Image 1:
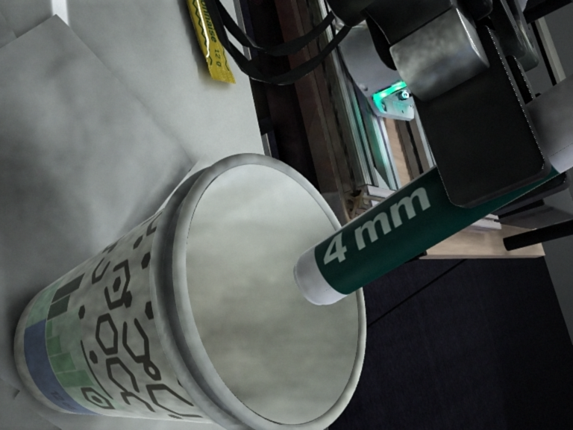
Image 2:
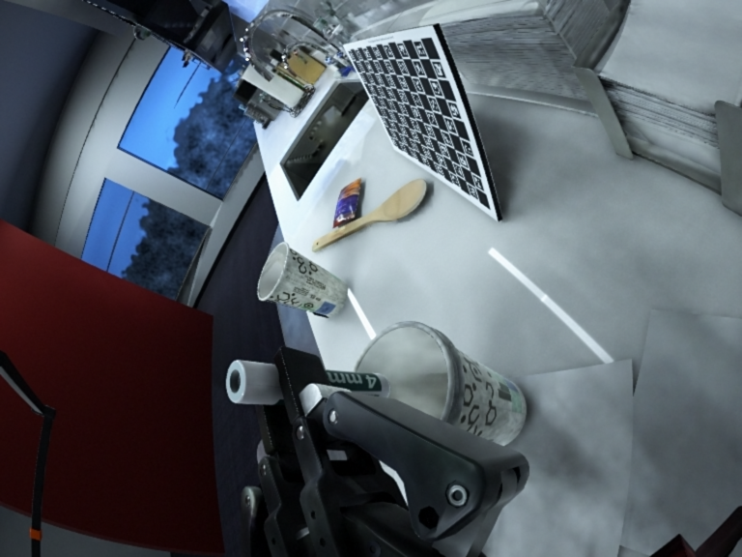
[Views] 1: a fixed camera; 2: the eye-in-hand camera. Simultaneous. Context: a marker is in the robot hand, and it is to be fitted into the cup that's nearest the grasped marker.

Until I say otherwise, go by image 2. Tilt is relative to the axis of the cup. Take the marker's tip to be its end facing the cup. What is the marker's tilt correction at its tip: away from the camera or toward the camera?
The tip needs 11° toward the camera.
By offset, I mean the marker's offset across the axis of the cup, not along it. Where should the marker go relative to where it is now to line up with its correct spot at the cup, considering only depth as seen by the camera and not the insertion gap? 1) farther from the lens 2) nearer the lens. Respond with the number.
2
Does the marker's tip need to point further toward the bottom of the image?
Yes
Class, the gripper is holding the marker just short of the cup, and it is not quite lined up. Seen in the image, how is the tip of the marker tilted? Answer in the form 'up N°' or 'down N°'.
up 8°
